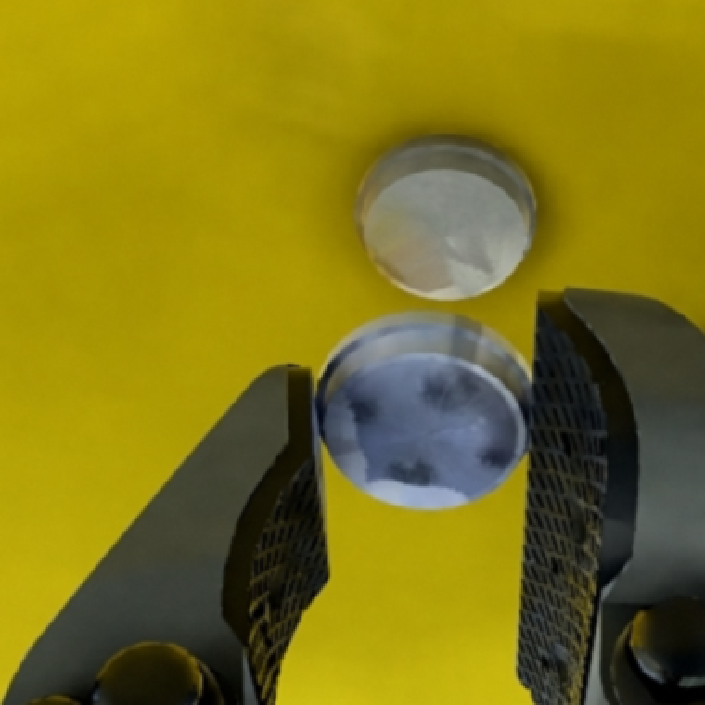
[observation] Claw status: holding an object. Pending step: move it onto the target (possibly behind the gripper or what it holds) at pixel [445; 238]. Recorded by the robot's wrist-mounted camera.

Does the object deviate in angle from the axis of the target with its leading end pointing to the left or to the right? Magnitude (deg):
Right, 1 deg
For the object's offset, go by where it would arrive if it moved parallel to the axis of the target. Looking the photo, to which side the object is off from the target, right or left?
Left
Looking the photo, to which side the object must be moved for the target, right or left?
Right
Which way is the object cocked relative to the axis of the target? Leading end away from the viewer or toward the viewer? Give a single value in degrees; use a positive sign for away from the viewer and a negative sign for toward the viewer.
9
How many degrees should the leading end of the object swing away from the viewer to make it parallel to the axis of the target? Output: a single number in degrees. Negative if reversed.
-9
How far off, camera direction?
4.6 mm too close to the camera.
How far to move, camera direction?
4.6 mm away from the camera.
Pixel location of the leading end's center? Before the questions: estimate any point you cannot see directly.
[427, 400]
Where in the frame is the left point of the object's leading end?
[316, 395]
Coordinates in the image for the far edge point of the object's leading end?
[424, 483]
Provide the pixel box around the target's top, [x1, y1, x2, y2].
[363, 168, 527, 300]
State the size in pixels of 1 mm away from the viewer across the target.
5.7
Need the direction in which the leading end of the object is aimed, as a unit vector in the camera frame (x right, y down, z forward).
[0.03, -0.67, 0.74]
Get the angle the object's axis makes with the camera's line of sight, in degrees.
38 deg
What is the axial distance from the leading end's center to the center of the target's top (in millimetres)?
36.1 mm
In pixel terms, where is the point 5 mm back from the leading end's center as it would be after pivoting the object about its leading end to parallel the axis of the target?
[425, 432]
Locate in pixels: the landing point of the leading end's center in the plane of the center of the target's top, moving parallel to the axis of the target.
[435, 211]
